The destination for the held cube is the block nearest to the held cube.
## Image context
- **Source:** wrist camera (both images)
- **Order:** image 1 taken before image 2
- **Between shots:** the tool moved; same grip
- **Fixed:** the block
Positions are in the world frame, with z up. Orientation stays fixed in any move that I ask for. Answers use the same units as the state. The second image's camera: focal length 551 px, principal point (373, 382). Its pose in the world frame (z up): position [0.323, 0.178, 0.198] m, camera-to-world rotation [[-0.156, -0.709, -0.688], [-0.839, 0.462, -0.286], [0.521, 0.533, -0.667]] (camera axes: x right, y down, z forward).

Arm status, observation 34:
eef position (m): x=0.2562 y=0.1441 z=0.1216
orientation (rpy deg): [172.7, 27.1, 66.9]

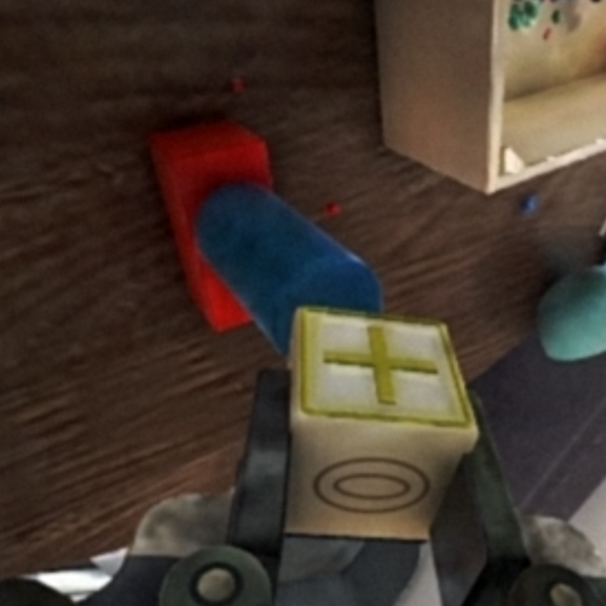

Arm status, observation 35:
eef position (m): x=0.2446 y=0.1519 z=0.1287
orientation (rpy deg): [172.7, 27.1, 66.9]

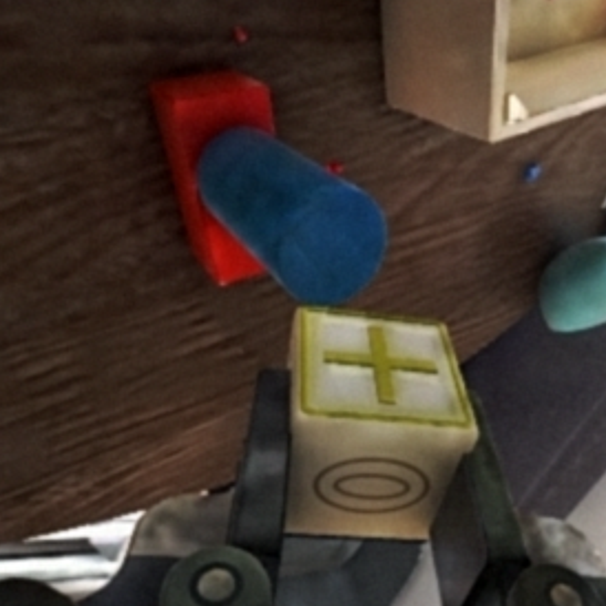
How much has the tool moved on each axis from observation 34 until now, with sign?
x=-0.0116 y=0.0078 z=0.0071
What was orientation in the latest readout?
[172.7, 27.1, 66.9]
